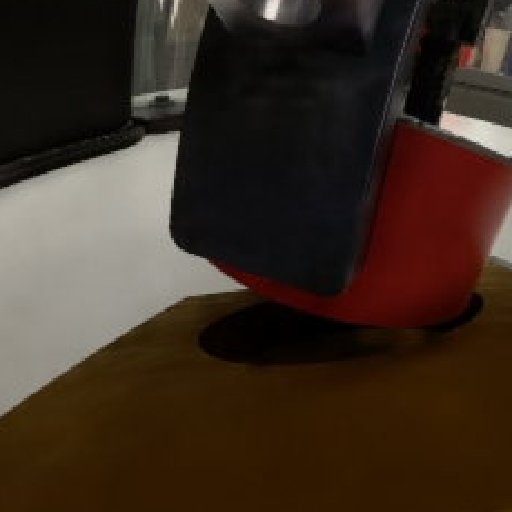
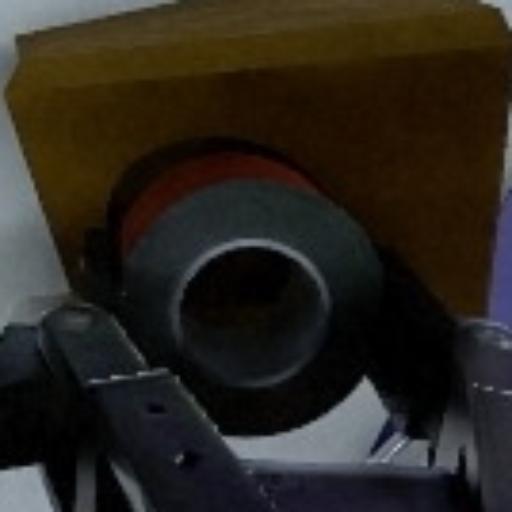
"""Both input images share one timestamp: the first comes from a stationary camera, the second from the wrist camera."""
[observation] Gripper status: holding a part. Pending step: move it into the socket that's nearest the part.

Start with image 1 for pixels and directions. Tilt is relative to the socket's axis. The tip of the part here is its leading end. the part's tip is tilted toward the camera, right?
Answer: no
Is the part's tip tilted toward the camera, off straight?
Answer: No.
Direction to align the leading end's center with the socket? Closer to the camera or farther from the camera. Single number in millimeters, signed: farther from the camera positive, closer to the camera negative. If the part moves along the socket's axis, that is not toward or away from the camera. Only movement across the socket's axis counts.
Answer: 3.2
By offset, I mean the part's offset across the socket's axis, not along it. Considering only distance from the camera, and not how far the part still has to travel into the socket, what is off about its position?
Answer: It is too close to the camera
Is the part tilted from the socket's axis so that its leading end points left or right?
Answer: left
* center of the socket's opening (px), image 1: (339, 312)
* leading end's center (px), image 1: (329, 245)
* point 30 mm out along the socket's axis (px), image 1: (321, 149)
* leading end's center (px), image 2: (228, 269)
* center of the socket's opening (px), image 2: (217, 230)
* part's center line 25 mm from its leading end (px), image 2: (249, 312)
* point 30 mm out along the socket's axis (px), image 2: (208, 329)
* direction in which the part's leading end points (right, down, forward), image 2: [0.00, -0.20, 0.98]
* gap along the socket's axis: 12.9 mm
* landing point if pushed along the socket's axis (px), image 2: (231, 229)
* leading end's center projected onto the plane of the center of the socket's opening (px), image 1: (338, 316)
